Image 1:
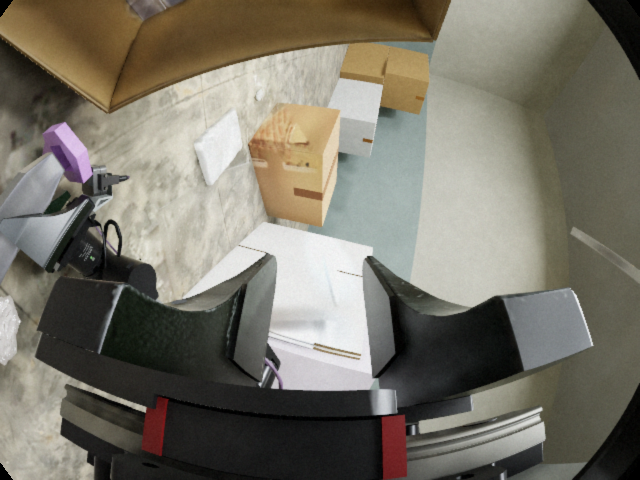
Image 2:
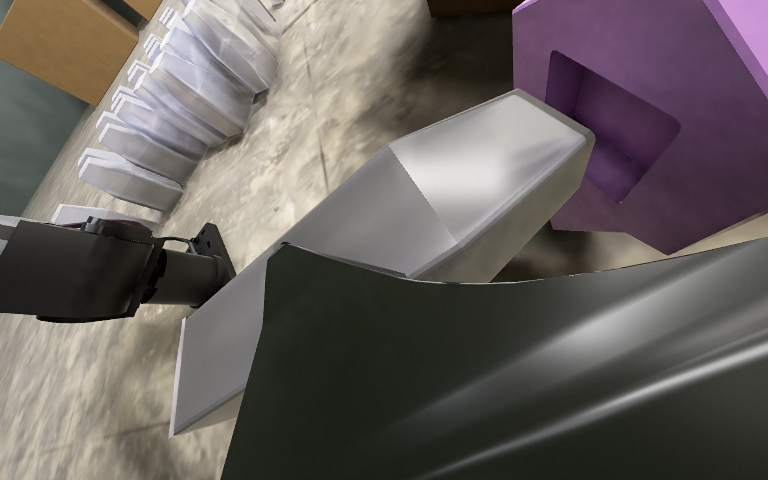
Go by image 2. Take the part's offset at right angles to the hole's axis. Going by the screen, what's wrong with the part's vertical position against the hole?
It's high
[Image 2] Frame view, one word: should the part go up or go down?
down
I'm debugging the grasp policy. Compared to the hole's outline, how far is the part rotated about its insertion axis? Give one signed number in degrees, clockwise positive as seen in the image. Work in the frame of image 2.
-2°
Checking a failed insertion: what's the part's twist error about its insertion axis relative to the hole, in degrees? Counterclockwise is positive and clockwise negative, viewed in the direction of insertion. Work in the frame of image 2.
2°
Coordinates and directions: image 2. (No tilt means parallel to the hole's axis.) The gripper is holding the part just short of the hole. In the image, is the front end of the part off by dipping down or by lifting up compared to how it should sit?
up
